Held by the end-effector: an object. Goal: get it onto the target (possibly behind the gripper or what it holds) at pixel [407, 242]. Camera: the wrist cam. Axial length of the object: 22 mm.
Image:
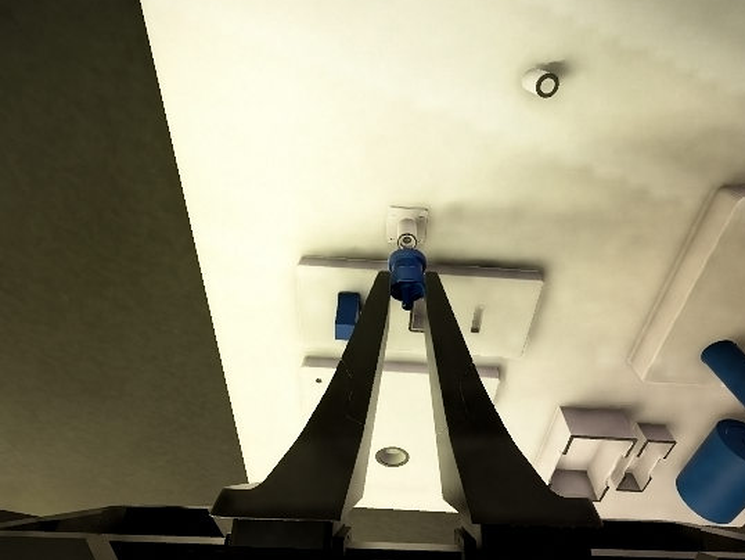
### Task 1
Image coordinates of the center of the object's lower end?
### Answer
(407, 260)

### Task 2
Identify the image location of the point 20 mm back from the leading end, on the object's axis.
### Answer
(407, 303)

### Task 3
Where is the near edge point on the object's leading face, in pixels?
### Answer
(407, 247)

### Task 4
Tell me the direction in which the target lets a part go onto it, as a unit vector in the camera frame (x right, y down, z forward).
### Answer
[0.02, -0.51, 0.86]

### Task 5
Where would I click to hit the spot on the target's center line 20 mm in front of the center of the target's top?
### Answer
(407, 268)

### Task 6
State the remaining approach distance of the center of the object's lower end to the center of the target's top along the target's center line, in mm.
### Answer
18 mm

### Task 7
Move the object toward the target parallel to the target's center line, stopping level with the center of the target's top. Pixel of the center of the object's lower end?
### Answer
(407, 237)

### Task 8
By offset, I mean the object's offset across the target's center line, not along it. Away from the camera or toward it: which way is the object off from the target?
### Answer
toward

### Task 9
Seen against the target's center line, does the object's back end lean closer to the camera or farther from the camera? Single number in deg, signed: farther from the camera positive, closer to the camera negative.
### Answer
16
